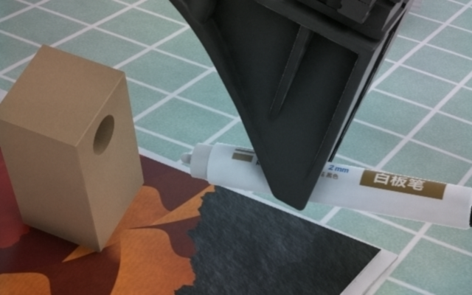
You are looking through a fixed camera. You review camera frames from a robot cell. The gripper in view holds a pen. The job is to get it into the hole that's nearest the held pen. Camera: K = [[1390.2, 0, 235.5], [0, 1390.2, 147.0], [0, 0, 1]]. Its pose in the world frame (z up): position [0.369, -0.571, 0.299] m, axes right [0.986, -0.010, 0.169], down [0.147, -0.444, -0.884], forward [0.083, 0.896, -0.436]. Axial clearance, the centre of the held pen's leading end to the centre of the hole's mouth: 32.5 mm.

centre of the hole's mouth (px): (103, 135)
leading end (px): (180, 157)
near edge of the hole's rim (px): (95, 132)
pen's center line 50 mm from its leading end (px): (309, 180)
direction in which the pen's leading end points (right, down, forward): [-0.95, -0.17, 0.28]
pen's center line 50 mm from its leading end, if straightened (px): (303, 201)
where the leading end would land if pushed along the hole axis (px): (104, 130)
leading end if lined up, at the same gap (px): (179, 162)
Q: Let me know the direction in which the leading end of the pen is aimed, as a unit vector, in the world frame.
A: [-0.93, 0.33, -0.13]
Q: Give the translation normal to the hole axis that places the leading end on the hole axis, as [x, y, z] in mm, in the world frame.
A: [-0.1, -0.1, -2.1]
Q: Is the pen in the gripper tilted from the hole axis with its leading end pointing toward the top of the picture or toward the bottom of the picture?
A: down
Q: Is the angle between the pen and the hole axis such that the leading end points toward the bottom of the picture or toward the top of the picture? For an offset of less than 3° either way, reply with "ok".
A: down
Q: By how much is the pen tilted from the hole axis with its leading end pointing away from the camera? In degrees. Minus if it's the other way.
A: -1
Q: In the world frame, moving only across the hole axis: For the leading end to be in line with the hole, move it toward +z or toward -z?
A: -z
